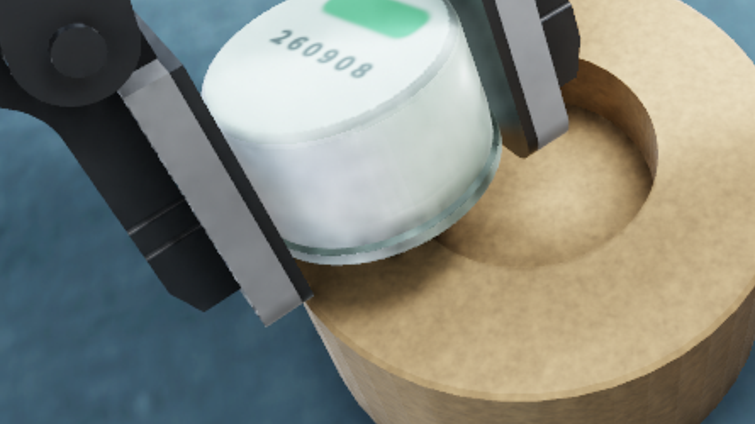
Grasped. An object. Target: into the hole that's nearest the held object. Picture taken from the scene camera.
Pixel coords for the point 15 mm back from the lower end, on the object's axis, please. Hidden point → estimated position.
(340, 82)

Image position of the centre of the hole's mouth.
(526, 151)

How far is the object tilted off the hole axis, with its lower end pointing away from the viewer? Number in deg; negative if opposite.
-16

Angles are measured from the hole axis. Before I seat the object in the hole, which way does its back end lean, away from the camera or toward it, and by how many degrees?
Away from the camera, by 16 degrees.

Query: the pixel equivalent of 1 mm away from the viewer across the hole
5.9

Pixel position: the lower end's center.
(378, 170)

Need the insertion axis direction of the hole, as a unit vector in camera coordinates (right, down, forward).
[0.07, 0.57, 0.82]

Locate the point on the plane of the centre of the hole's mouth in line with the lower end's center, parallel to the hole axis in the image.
(387, 198)

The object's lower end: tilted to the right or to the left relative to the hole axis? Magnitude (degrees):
6° right

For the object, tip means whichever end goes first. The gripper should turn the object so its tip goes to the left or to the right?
So the tip goes to the left.

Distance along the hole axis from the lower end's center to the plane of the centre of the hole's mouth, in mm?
7 mm

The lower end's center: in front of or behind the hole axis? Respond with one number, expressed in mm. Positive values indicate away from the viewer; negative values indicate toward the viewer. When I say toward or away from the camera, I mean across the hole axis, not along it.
-3

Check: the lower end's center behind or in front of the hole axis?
In front

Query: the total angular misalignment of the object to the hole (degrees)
17
